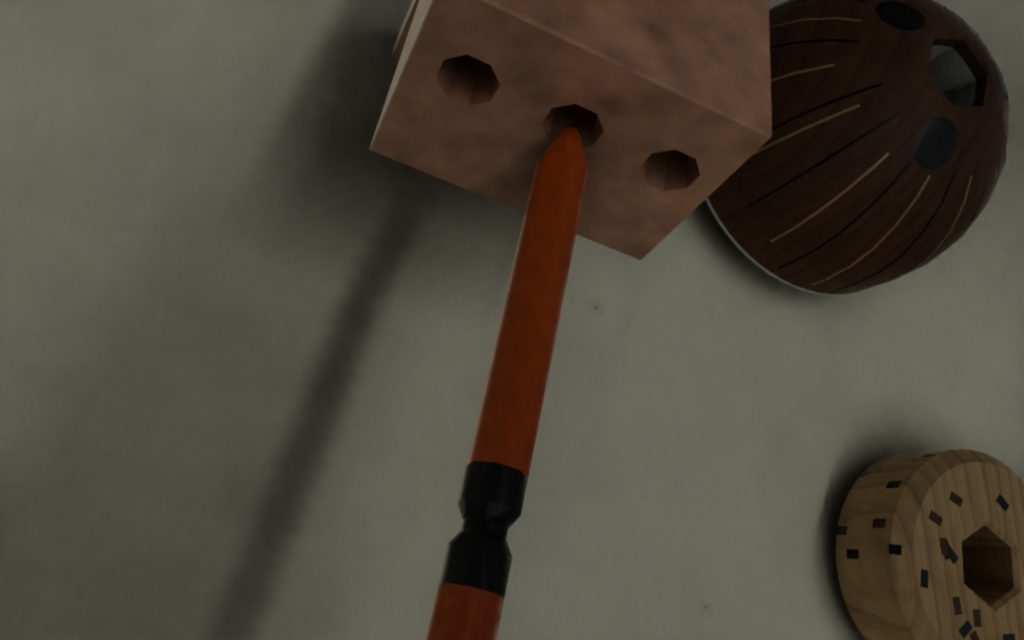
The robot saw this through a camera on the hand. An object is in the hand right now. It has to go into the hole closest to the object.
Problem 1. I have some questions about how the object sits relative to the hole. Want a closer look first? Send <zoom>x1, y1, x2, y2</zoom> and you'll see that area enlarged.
<zoom>390, 70, 670, 350</zoom>
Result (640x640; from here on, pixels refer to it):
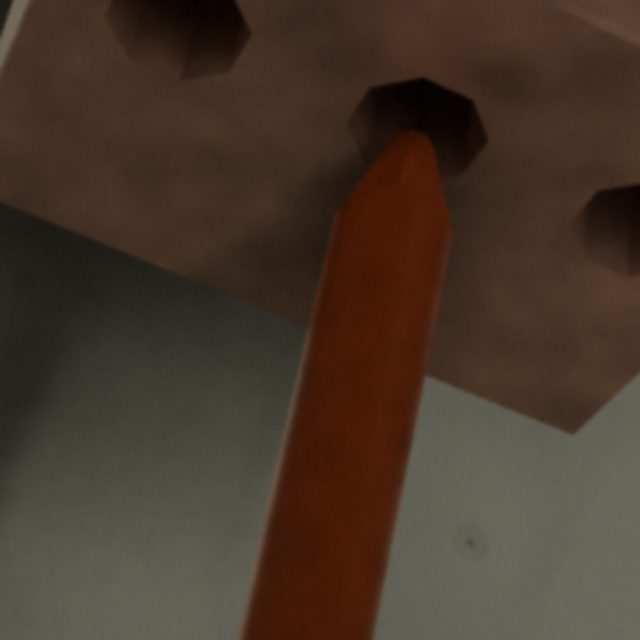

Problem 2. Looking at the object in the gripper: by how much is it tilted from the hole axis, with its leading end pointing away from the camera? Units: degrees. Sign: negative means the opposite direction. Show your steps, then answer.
Leading end at (411, 144)
30 mm back along its center line: (316, 583)
If it were straight, that would be at (345, 560)
The difference has a component of 30.1 px further from the camera
At about 10.17 px/mm, that's 30.1 / 10.17 = 3.0 mm
Its back end leans asin(3.0 / 30) = 6° that way, so its leading end points nearer to the camera
So: -6

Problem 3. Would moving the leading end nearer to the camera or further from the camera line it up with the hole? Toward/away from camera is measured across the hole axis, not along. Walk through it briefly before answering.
Leading end at (411, 144), hole at (417, 131)
Gap along the axis ≈ 0.4 mm
Pushed straight in, it lands at (411, 139)
Its miss has a component of 8.4 px further from the camera
Scale that way ≈ 12.23 px/mm
Offset = 8.4 / 12.23 = 0.7 mm
So: Nearer

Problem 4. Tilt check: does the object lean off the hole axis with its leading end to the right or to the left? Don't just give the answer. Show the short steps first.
Leading end at (411, 144)
30 mm back along its center line: (316, 583)
If it were straight, that would be at (345, 560)
The difference has a component of 25.0 px to the left
At about 19.15 px/mm, that's 25.0 / 19.15 = 1.3 mm
Its back end leans asin(1.3 / 30) = 2° that way, so its leading end points to the right
So: Right

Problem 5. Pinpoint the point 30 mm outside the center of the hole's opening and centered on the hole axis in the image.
(351, 547)

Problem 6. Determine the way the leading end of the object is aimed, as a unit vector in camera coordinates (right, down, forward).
[0.20, -0.88, 0.44]
